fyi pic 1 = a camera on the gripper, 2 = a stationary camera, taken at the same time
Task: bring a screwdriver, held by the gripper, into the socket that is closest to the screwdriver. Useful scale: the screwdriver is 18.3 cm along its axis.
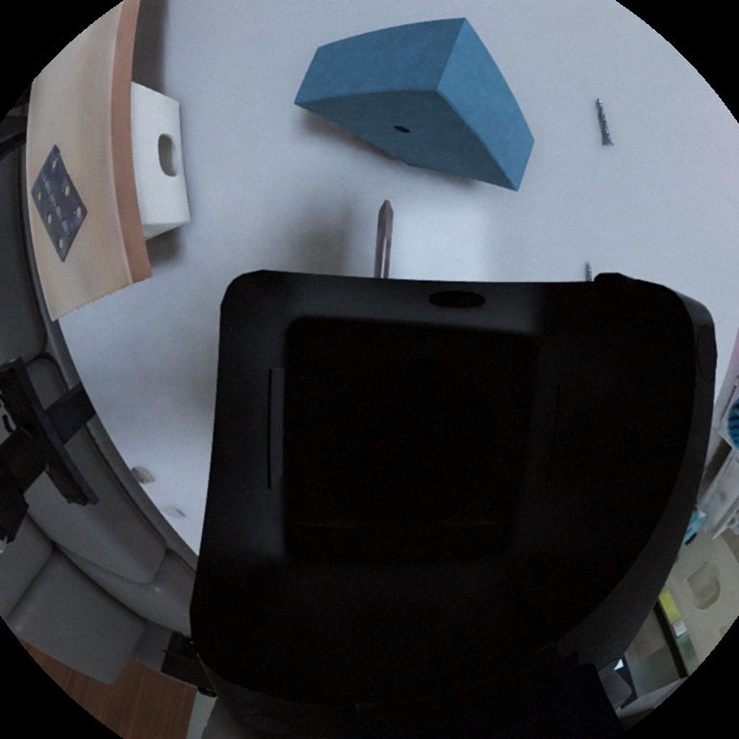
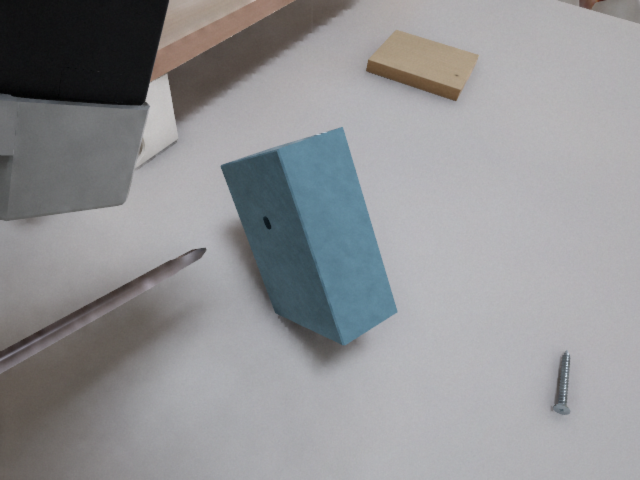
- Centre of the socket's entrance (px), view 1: [401, 129]
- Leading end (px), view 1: [387, 199]
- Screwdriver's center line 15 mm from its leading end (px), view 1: [383, 243]
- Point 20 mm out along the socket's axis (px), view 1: [383, 179]
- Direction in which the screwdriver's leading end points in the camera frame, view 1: [0.07, -0.94, -0.32]
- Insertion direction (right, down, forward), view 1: [0.31, -0.85, -0.43]
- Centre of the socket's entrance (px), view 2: [267, 222]
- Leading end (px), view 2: [205, 248]
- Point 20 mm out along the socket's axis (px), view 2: [220, 242]
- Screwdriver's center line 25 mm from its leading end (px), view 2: [142, 283]
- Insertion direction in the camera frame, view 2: [0.81, -0.38, 0.45]
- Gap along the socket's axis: 27 mm
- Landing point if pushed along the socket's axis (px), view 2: [271, 220]
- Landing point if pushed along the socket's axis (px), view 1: [412, 128]

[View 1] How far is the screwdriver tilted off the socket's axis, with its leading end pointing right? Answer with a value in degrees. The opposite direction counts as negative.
-13

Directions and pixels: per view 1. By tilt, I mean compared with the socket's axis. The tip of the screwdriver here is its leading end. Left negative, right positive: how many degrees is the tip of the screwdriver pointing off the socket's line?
-13°

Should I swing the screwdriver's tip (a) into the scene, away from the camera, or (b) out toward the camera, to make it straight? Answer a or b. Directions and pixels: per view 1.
b

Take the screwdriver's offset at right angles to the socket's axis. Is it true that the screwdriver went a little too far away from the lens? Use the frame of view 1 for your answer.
No

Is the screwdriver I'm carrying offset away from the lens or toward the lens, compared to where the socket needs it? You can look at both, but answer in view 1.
It's offset toward the lens.
